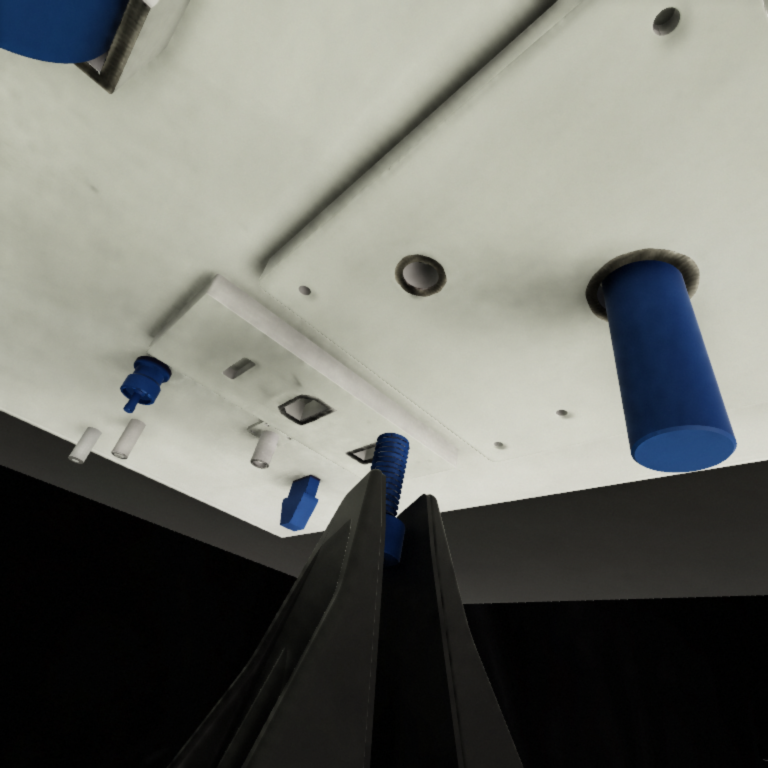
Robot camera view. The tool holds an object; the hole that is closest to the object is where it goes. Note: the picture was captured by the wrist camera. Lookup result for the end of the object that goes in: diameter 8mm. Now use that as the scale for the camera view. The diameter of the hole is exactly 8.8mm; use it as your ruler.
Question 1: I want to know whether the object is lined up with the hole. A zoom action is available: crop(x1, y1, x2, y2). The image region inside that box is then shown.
crop(270, 160, 590, 480)
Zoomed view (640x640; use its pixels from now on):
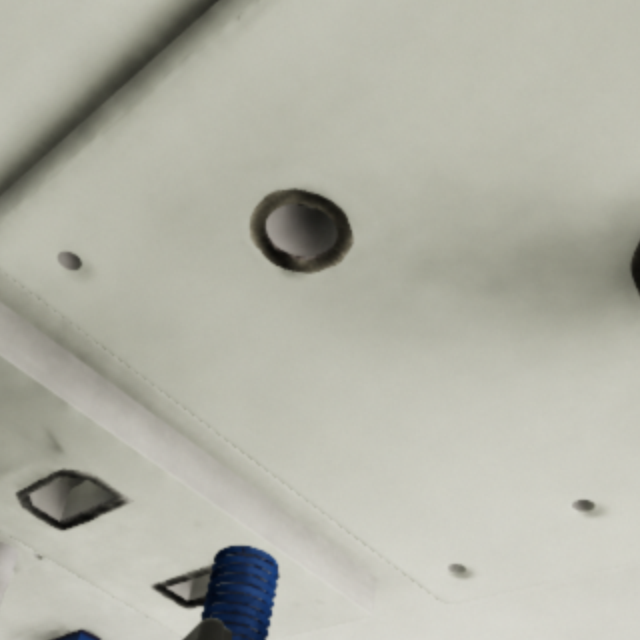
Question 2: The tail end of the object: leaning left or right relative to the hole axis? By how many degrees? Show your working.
Leading end at (247, 563)
10 mm back along its center line: (231, 638)
If it were straight, that would be at (231, 638)
The difference has a component of 0.4 px right
At about 8.74 px/mm, that's 0.4 / 8.74 = 0.0 mm
Its tail end leans asin(0.0 / 10) = 0° that way
Final answer: 0°
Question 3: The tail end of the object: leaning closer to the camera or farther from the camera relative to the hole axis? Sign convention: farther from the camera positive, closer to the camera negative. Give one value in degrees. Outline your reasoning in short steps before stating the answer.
If it were straight, the object would be seen about 62° from end-on
It's seen about 61° from end-on
Its tail end leans 62 - 61 = 1° closer to the camera, so its leading end points farther from the camera
Final answer: -1
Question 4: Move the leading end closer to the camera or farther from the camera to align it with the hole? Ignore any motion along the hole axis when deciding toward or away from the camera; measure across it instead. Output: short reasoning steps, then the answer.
Leading end at (247, 563), hole at (300, 232)
Gap along the axis ≈ 33.9 mm
Pushed straight in, it lands at (291, 354)
Its miss has a component of 120.4 px farther from the camera
Scale that way ≈ 5.4 px/mm
Offset = 120.4 / 5.4 = 22.3 mm
Final answer: closer
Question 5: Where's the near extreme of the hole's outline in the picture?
(306, 204)
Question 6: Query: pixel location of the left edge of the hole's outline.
(264, 225)
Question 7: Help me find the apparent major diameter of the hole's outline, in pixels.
73 px
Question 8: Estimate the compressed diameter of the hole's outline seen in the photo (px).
56 px
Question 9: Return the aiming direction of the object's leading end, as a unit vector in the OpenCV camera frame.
[0.19, -0.79, 0.58]
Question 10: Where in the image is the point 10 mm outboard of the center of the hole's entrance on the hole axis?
(287, 290)
